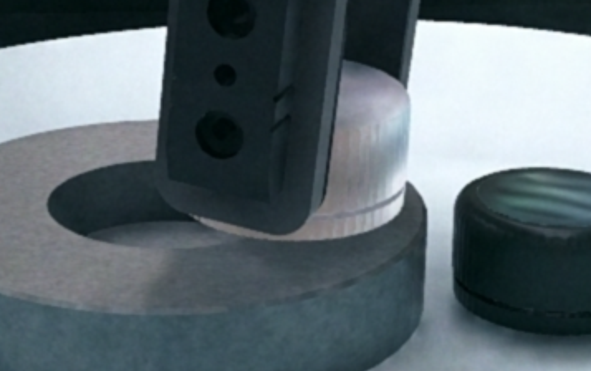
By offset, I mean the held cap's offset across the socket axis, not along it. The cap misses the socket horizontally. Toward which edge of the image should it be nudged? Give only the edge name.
left
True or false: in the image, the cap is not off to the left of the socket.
True
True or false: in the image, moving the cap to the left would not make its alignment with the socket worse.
True
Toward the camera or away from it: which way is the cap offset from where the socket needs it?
Toward
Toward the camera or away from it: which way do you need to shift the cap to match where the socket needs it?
Away
